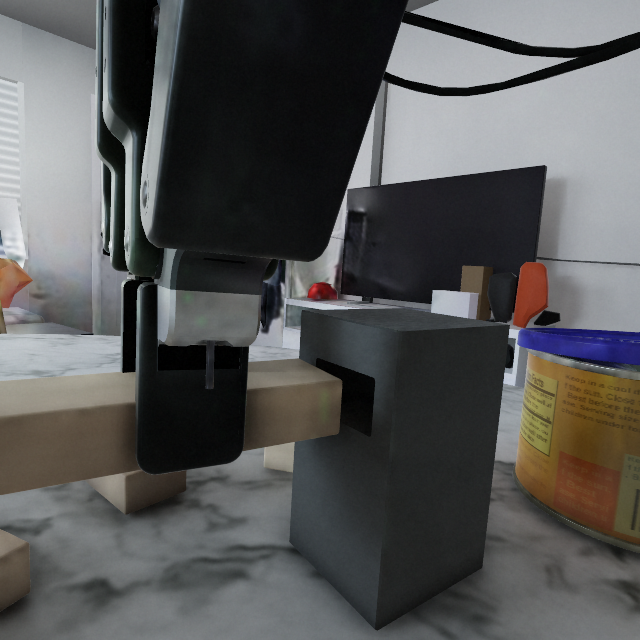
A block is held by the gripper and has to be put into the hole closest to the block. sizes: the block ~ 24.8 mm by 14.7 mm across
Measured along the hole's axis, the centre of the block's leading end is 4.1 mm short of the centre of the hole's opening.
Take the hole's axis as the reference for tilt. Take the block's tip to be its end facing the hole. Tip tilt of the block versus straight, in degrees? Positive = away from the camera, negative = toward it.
-6°
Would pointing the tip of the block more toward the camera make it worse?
Yes
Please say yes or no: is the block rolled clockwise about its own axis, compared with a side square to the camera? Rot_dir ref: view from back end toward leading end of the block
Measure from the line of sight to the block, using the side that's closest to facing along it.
yes
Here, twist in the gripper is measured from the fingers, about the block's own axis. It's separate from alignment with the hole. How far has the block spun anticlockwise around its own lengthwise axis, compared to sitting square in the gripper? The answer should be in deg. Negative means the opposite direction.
-1
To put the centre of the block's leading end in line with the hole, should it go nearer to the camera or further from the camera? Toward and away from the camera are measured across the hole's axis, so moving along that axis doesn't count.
nearer
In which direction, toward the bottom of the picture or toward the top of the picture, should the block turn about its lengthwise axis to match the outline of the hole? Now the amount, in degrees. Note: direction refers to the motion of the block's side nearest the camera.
up, 1°
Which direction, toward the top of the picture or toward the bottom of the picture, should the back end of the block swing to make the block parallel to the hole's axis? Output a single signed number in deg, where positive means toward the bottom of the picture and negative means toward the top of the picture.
+1
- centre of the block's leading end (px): (318, 393)
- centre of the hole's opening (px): (341, 394)
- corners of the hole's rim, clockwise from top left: (316, 357), (375, 378), (371, 437), (313, 407)
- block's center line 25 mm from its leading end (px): (232, 403)
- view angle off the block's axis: 61°
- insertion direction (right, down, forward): [0.81, -0.03, 0.59]
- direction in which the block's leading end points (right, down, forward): [0.87, -0.02, 0.50]
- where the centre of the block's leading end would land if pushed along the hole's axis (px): (330, 391)
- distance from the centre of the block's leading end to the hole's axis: 5.3 mm
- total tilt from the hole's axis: 6°
